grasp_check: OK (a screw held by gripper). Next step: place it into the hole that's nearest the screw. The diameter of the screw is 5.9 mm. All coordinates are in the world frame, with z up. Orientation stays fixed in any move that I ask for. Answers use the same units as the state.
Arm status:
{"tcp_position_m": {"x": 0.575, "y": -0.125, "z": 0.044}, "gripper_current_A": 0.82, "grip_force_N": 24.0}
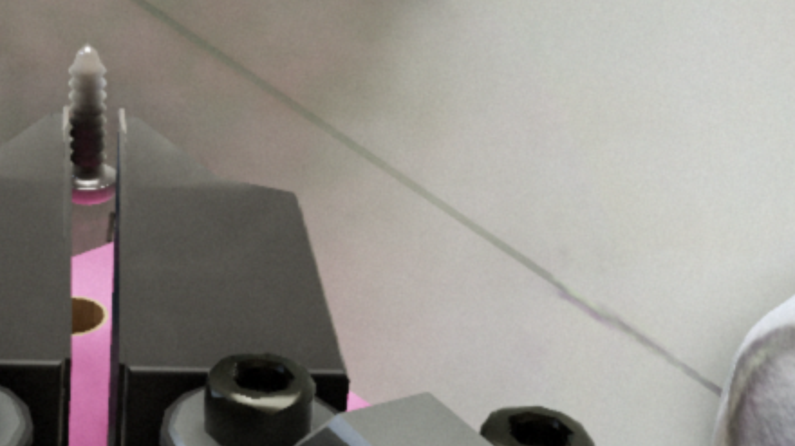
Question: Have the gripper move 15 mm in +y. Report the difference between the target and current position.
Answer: {"x": 0.000, "y": 0.015, "z": 0.000}

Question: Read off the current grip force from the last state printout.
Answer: 24.0 N
